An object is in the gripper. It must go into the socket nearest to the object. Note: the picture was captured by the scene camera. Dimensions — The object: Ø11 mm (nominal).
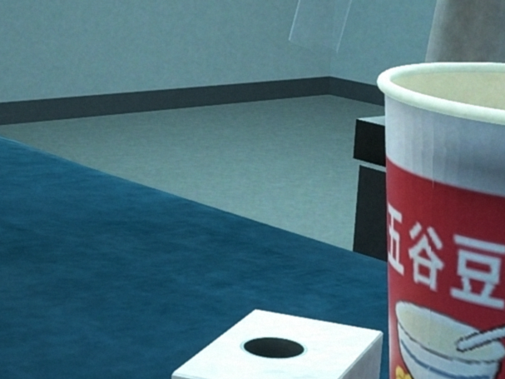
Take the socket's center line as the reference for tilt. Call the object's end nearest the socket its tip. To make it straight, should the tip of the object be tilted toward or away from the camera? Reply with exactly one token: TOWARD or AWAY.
TOWARD

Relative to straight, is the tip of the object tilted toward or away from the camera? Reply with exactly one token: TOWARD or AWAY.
AWAY

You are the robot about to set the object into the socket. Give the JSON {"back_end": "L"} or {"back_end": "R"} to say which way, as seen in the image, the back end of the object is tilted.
{"back_end": "R"}

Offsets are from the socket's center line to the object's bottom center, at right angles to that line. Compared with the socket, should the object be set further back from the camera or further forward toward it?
Further back

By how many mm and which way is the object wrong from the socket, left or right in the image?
4.4 mm right

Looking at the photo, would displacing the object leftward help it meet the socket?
Yes

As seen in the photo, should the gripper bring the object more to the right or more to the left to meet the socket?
It should bring it more to the left.
